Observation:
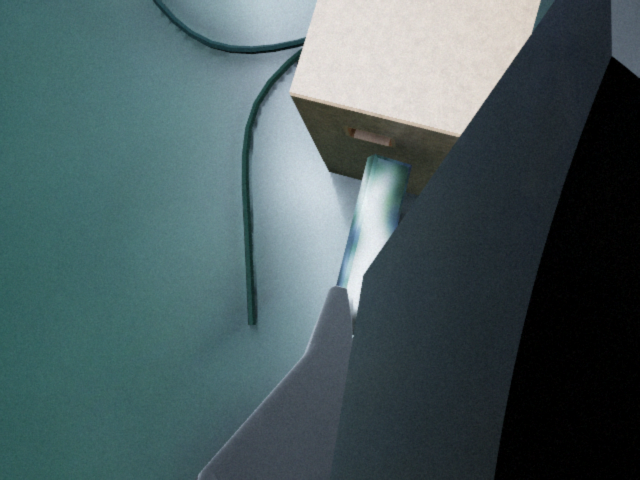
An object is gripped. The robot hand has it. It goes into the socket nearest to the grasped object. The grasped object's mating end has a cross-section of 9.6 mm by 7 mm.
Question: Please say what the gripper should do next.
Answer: Turn the object 22 degrees counterclockwise, as seen from its back end. Move the object 6 mm left and 2 mm away from the camera. Then guide it straight in.
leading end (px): (390, 160)
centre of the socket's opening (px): (369, 137)
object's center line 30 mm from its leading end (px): (352, 287)
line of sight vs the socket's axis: 76 degrees
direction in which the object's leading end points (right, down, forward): [0.29, -0.95, 0.09]
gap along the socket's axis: 4 mm
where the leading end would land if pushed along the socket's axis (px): (395, 142)
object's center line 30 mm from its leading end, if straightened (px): (353, 287)
